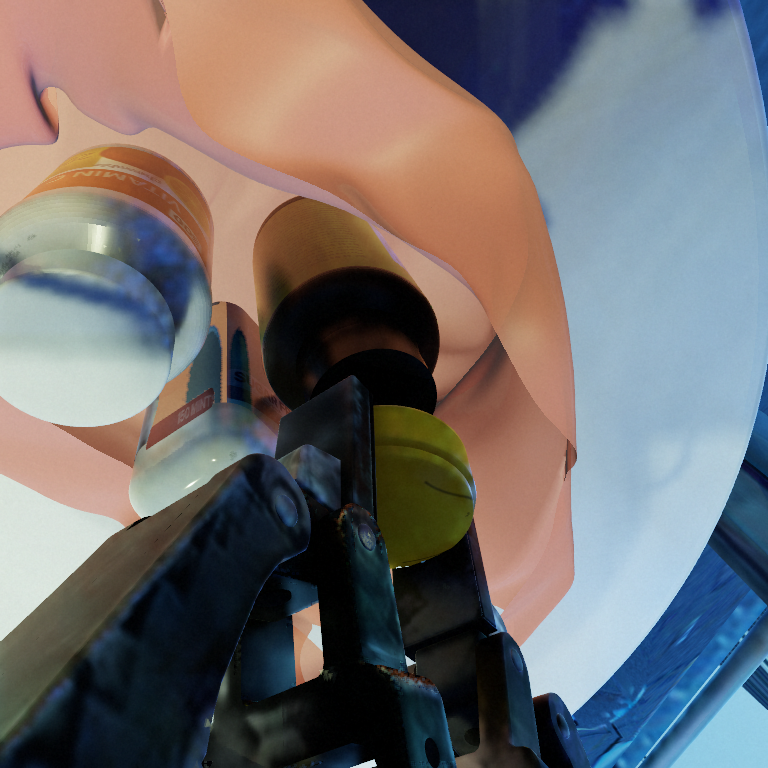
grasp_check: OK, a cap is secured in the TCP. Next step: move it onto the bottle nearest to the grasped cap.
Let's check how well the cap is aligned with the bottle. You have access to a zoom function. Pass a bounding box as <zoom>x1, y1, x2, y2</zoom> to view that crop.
<zoom>160, 260, 510, 610</zoom>
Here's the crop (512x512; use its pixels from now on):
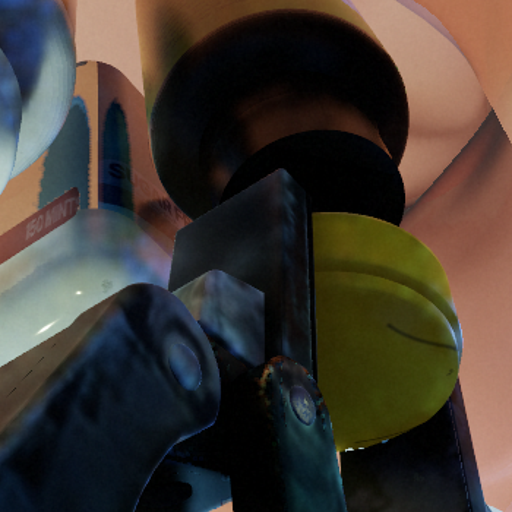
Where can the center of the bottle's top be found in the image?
[313, 214]
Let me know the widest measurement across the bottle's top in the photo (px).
193 px
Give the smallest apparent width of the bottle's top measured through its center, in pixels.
155 px
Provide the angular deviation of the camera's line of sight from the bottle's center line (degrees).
36.7 degrees
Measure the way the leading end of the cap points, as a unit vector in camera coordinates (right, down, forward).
[-0.03, -0.62, 0.79]
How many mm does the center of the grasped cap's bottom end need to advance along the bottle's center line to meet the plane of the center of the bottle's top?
9.1 mm
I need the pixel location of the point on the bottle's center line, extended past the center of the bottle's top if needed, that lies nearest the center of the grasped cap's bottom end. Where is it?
[325, 246]
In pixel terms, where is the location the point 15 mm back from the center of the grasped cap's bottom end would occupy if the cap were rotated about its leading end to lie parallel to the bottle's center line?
[350, 371]
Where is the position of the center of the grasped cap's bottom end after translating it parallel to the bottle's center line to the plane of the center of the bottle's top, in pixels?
[315, 271]
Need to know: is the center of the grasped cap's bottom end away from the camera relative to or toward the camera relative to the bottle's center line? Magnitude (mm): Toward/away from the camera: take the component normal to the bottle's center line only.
away, 11.7 mm
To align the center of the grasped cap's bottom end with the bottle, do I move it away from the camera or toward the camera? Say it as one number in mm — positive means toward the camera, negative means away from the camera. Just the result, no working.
11.7
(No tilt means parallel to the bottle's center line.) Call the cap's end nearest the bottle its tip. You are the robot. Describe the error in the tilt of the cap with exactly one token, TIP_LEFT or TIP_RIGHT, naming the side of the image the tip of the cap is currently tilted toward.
TIP_RIGHT
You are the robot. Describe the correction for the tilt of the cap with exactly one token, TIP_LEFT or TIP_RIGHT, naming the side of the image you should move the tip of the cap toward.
TIP_LEFT
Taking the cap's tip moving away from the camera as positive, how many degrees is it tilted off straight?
-2.2°
